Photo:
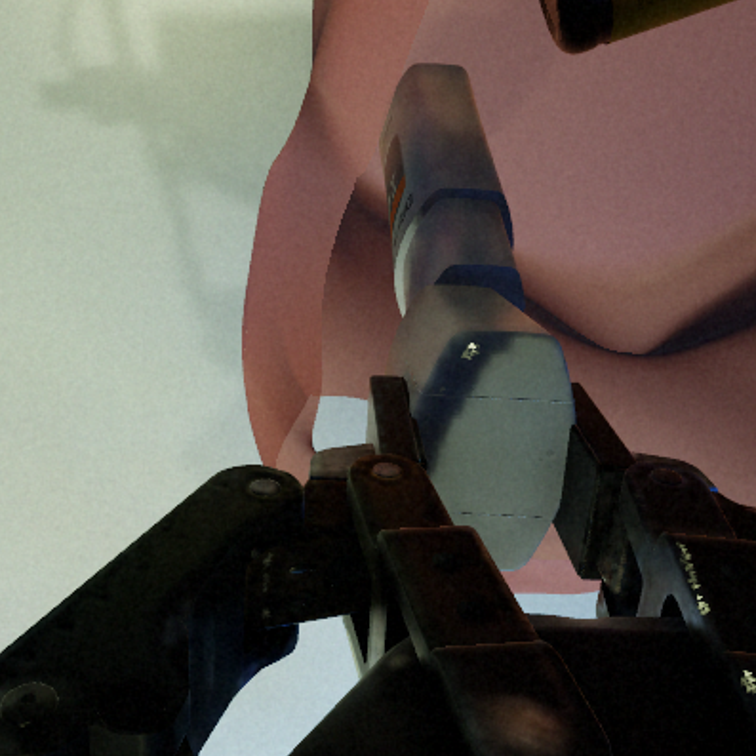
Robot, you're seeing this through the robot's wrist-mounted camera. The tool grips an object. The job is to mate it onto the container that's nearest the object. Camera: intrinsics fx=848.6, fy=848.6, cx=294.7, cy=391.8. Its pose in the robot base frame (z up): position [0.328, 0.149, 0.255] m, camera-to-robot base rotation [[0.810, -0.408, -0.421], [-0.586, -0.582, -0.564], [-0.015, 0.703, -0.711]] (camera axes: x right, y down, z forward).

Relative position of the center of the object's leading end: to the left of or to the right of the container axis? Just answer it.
Left
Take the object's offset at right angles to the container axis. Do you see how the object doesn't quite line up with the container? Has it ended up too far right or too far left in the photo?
It's ended up too far left.
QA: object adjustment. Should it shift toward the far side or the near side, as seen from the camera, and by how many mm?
Near side, 2 mm
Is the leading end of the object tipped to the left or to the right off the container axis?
Left
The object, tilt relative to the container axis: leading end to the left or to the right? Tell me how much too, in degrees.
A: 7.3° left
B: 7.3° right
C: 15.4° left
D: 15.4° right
A
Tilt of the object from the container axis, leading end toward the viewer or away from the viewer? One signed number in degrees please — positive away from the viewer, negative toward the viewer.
+26.0
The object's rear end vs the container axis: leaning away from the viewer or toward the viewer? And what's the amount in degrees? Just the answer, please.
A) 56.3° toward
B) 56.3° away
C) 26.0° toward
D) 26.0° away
C
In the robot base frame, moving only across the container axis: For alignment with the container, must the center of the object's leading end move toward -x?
No
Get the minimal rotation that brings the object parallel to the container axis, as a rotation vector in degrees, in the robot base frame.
[21, -16, 0]
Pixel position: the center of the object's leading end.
(448, 384)
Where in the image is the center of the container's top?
(465, 334)
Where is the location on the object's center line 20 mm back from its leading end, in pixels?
(464, 413)
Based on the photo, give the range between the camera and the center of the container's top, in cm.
20.4 cm
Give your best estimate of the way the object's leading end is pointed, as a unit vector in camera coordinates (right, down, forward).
[0.00, -0.31, 0.95]
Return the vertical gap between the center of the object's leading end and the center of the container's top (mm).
13 mm
